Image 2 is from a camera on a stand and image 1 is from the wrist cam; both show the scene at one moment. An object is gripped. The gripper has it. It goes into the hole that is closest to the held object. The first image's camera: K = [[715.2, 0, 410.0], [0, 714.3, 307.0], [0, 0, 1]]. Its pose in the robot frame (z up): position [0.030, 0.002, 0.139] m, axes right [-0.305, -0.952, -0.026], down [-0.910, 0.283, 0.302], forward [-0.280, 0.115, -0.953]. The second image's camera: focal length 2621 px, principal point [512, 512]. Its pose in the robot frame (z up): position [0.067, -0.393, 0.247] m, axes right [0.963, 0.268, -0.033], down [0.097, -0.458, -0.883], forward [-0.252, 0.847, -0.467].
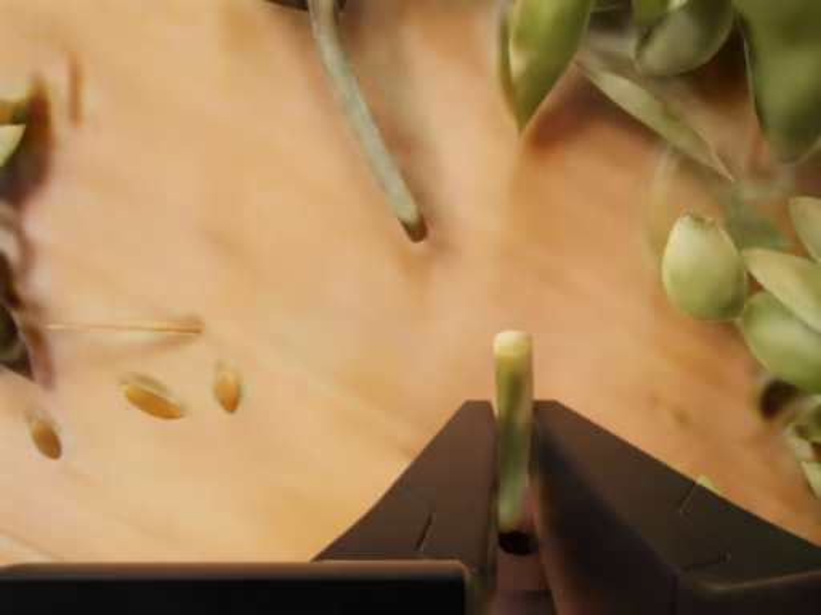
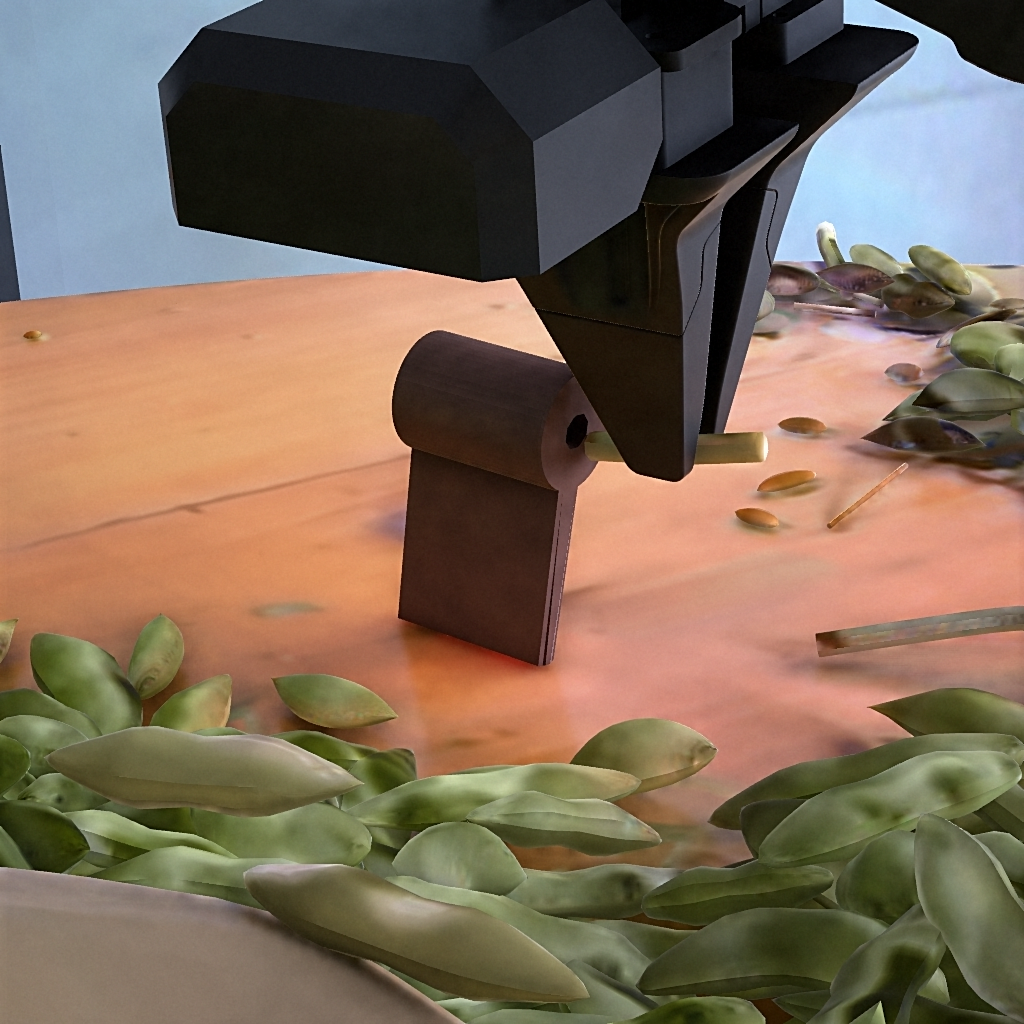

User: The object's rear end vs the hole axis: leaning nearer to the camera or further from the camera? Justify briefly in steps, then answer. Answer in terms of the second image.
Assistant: If it were straight, the object would be seen about 59° from end-on
It's seen about 56° from end-on
Its rear end leans 59 - 56 = 3° nearer to the camera, so its leading end points further from the camera
=> nearer
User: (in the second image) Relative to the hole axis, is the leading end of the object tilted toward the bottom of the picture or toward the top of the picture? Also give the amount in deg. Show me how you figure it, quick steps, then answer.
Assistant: Leading end at [592, 446]
30 mm back along its center line: [738, 447]
If it were straight, that would be at [736, 487]
The difference has a component of 39.2 px toward the top of the picture
At about 5.85 px/mm, that's 39.2 / 5.85 = 6.7 mm
Its rear end leans asin(6.7 / 30) = 13° that way, so its leading end points toward the bottom of the picture
=> 13° down
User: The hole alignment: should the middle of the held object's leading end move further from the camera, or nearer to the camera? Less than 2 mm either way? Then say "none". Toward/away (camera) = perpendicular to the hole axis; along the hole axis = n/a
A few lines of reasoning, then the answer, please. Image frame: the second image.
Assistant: The second image: leading end at [592, 446], hole at [576, 431]
The first image: leading end at [503, 520], hole at [518, 543]
Let g be the gap along the axis, d the offset away from the second image's camera, and s the offset downward in the second image
s ≈ 1.7 mm
In the second image it looks 3.3 mm out along the axis: 0.86 g + 0.52 d = 3.3
In the first image it looks -2.8 mm across the axis (right is positive): -0.93 d + 0.36 s = -2.8
Solving: g = 1.6 mm, d = 3.7 mm
=> nearer
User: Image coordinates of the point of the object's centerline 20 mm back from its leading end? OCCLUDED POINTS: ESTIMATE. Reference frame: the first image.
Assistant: [509, 423]
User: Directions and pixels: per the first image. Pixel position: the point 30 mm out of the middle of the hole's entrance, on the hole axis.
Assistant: [537, 365]
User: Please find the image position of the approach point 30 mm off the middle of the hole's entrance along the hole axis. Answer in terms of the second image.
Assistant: [721, 472]
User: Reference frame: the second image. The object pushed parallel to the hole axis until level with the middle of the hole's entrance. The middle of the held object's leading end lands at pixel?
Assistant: [584, 443]
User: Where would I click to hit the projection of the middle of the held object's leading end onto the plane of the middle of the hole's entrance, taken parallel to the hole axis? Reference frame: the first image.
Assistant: [502, 529]
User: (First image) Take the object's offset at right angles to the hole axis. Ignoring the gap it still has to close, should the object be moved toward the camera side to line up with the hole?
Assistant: Yes
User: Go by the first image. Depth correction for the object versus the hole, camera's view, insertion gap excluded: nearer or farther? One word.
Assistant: nearer
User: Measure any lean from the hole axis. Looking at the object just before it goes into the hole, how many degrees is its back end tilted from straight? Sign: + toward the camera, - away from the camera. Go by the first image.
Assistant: +13°
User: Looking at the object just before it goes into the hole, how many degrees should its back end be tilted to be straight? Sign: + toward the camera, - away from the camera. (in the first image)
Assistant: -13°
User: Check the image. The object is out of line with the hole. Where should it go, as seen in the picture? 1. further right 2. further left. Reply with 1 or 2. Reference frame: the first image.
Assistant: 1
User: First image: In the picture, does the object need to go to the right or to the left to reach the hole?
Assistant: It needs to go to the right.
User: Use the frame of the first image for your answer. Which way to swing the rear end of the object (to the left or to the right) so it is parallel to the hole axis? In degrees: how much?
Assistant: 1° right
